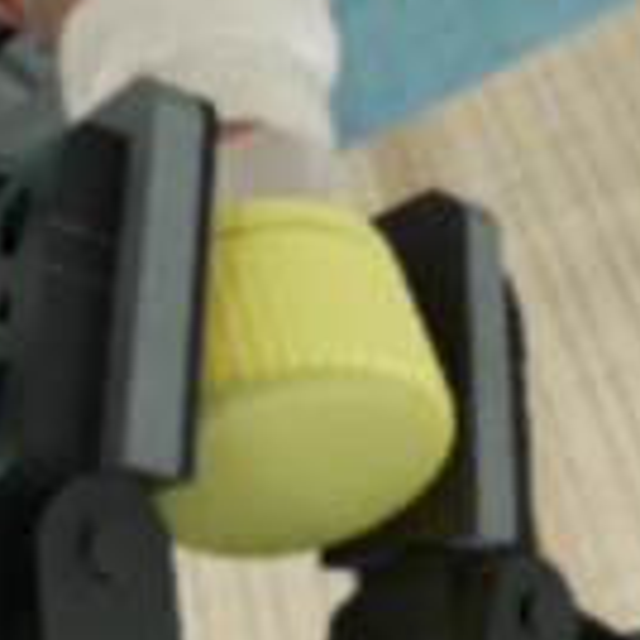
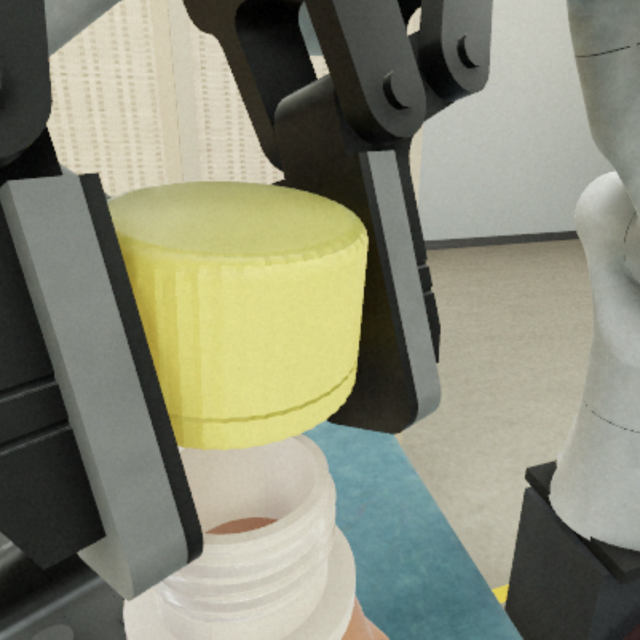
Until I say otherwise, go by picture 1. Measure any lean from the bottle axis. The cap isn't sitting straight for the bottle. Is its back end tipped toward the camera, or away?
Toward

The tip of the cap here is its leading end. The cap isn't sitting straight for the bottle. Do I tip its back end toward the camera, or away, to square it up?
Away

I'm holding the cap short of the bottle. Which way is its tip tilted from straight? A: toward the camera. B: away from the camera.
B

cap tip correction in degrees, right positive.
3.6
